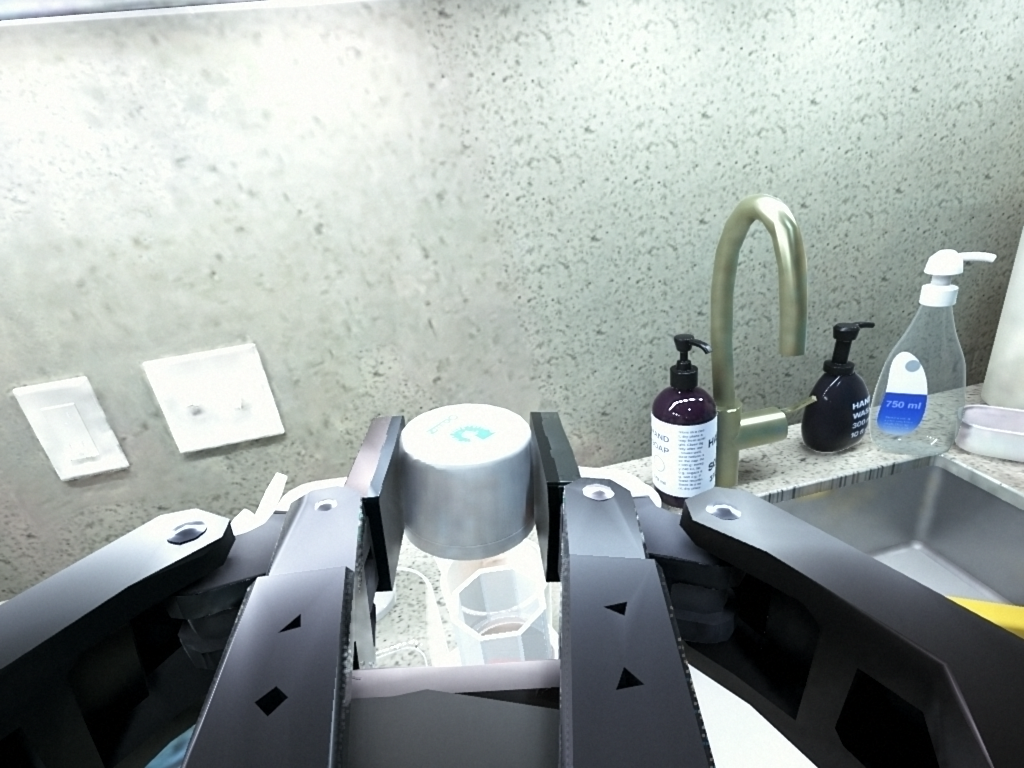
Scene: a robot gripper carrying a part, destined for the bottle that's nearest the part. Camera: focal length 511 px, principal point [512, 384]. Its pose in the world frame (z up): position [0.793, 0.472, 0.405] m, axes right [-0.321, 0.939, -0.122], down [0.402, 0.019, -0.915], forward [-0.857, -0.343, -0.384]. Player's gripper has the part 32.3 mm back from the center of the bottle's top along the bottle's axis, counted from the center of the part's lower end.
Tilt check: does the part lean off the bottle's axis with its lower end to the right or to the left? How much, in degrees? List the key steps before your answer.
Lower end at [469, 514]
20 mm back along its center line: [466, 442]
If it were straight, that would be at [456, 443]
The difference has a component of 9.8 px to the right
At about 4.4 px/mm, that's 9.8 / 4.4 = 2.2 mm
Its upper end leans asin(2.2 / 20) = 6° that way, so its lower end points to the left
Final answer: Left, 6°
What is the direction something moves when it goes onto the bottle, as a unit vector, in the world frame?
[0.00, 0.00, -1.00]
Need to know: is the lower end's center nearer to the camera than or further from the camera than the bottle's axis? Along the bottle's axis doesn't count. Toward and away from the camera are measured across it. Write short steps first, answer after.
Lower end at [469, 514], bottle at [498, 599]
Gap along the axis ≈ 32.3 mm
Pushed straight on, it lands at [488, 613]
Its miss has a component of 10.7 px nearer to the camera
Scale that way ≈ 2.84 px/mm
Offset = 10.7 / 2.84 = 3.8 mm
Final answer: Nearer
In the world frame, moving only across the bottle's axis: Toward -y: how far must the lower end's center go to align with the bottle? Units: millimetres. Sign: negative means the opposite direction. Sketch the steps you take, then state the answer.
Move to the right ≈ 3.3 mm, along [-0.48, 0.88, 0.00]
Move further from the camera ≈ 3.8 mm, along [-0.88, -0.48, 0.00]
y: 3.3 × 0.88 + 3.8 × -0.48 = 1.1 mm
Final answer: -1.1
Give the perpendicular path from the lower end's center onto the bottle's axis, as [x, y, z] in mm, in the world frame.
[-4.9, 1.0, 0.0]
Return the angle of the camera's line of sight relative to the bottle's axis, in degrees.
45°
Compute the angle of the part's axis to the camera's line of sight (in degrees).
53°
